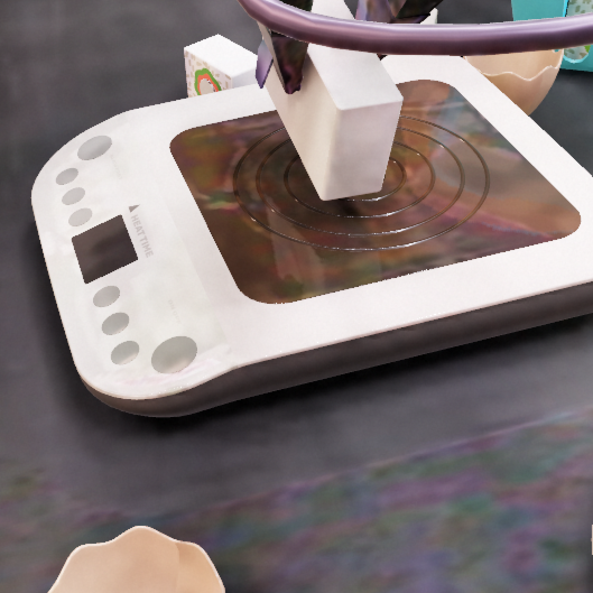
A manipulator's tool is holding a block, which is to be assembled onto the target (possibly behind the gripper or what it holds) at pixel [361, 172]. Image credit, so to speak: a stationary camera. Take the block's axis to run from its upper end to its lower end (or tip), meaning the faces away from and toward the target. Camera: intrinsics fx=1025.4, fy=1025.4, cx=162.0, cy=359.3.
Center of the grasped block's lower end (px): (316, 128)
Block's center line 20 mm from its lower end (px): (324, 80)
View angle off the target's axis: 57°
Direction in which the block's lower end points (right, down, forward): [-0.01, 0.61, 0.79]
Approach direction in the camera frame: [0.10, 0.73, 0.67]
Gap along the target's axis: 17.7 mm
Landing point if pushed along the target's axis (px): (316, 173)
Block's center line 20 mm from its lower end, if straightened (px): (316, 74)
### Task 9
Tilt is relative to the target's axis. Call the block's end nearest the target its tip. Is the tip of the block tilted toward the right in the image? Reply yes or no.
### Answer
no
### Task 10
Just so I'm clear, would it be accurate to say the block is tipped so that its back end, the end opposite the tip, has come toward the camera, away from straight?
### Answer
Yes
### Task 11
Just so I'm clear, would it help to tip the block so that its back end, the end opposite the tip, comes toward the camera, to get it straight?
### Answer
No
